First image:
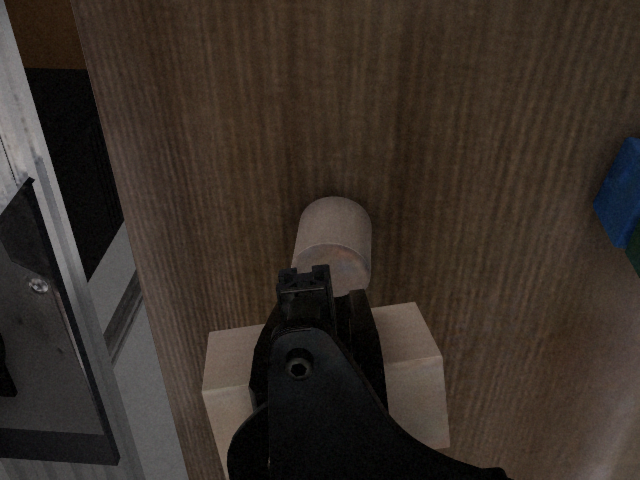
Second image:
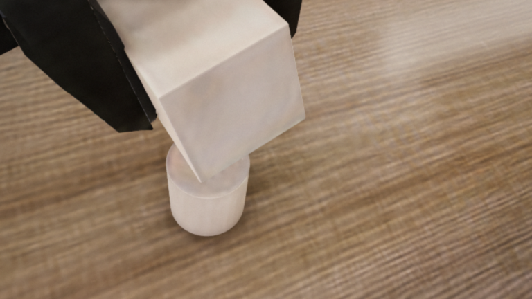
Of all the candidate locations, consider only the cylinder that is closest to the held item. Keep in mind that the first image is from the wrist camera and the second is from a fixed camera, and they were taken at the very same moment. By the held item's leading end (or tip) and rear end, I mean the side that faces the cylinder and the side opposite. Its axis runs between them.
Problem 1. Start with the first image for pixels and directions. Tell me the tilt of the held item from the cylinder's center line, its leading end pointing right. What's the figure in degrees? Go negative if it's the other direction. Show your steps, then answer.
Leading end at (320,358)
10 mm back along its center line: (322,377)
If it were straight, that would be at (317,384)
The difference has a component of 4.7 px right
At about 3.48 px/mm, that's 4.7 / 3.48 = 1.4 mm
Its rear end leans asin(1.4 / 10) = 8° that way, so its leading end points left
Answer: -8

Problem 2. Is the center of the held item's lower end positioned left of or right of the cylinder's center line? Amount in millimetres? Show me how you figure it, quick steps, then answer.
Leading end at (320,358), cylinder at (330,275)
Gap along the axis ≈ 42.8 mm
Pushed straight on, it lands at (329,268)
Its miss has a component of 1.2 px left
Scale that way ≈ 2.79 px/mm
Offset = 1.2 / 2.79 = 0.4 mm
Answer: left, 0.4 mm

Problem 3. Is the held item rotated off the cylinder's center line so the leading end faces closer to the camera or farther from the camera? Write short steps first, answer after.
If it were straight, the held item would be seen about 48° from end-on
It's seen about 34° from end-on
Its rear end leans 48 - 34 = 14° closer to the camera, so its leading end points farther from the camera
Answer: farther

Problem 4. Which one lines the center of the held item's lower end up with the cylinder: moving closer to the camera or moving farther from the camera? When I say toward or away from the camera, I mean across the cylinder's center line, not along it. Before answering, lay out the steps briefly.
The first image: leading end at (320,358), cylinder at (330,275)
The second image: leading end at (199,79), cylinder at (208,160)
Let g be the gap along the axis, d the offset away from the first image's camera, and s the offset to the right in the first image
s ≈ -0.4 mm
In the first image it looks 25.1 mm out along the axis: 0.64 g + 0.77 d = 25.1
In the second image it looks -2.9 mm across the axis (right is positive): 0.95 d - 0.3 s = -2.9
Solving: g = 43.0 mm, d = -3.2 mm
Answer: farther
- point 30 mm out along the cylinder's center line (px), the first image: (323,335)
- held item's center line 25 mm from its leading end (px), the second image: (169,4)
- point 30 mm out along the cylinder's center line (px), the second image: (209,105)
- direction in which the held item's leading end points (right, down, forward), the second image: [0.17, 0.59, 0.79]
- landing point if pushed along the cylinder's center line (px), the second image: (199,164)
